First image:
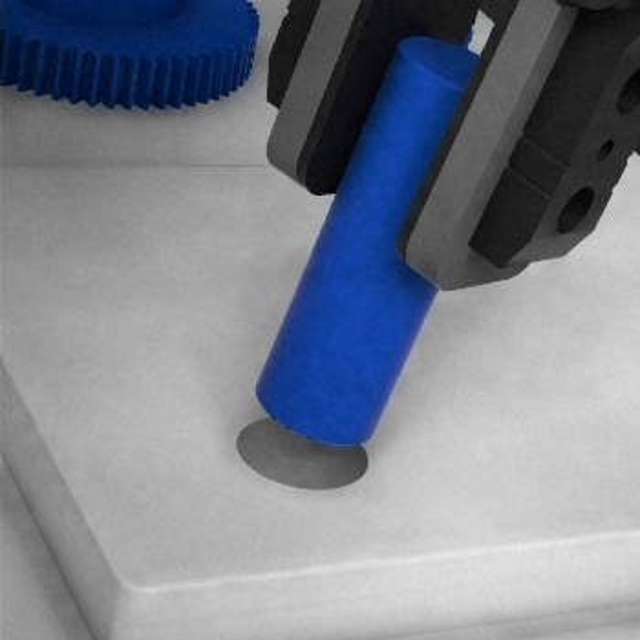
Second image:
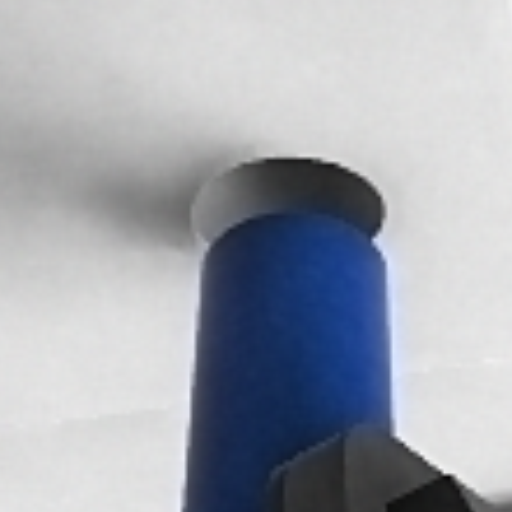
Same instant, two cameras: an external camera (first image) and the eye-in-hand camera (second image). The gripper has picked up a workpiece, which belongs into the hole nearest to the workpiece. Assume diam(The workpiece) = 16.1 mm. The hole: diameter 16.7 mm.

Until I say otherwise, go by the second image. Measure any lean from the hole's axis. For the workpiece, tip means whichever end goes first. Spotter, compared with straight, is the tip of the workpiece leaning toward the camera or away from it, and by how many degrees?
Away from the camera, 11°
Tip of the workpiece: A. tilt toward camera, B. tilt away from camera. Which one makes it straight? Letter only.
A
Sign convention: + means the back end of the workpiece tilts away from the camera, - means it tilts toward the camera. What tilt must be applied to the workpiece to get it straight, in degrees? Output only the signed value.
+11
